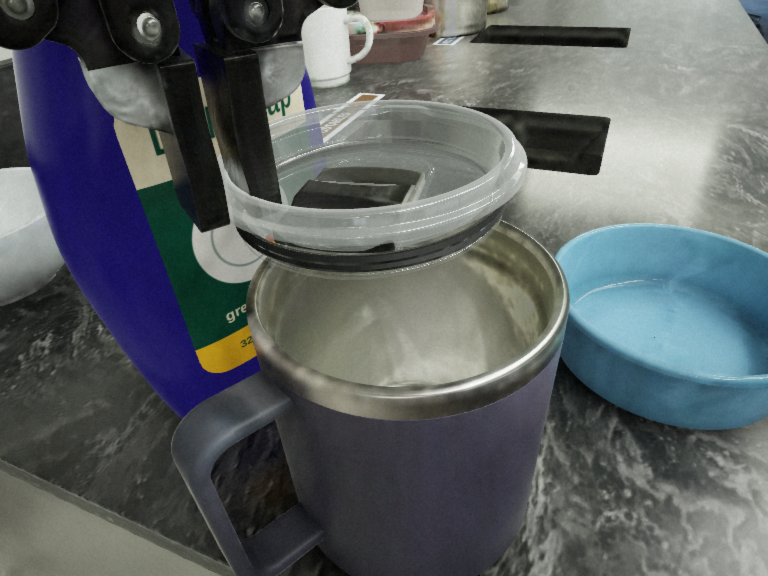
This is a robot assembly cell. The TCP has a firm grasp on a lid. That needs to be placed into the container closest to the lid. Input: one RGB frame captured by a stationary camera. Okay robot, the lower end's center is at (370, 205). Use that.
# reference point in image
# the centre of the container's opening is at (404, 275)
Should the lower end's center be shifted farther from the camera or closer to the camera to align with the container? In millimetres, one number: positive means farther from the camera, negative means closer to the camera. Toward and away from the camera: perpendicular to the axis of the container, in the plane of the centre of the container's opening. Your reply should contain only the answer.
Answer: -20

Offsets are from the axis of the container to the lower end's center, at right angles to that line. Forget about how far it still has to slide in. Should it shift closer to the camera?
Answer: Yes

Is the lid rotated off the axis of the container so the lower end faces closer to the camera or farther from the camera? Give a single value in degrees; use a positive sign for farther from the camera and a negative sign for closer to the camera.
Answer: -1

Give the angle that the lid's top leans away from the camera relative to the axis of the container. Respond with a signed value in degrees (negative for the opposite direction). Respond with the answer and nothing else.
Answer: 1

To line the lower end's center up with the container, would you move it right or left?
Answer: Right

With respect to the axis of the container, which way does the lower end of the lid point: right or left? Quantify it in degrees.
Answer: 1° right
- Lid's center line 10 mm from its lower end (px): (367, 174)
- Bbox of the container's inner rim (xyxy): [257, 206, 556, 385]
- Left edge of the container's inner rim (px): (258, 284)
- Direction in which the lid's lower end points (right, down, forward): [0.07, 0.81, 0.59]
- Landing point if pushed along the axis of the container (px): (373, 240)
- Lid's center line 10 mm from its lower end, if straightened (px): (368, 174)
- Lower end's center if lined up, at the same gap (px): (403, 238)
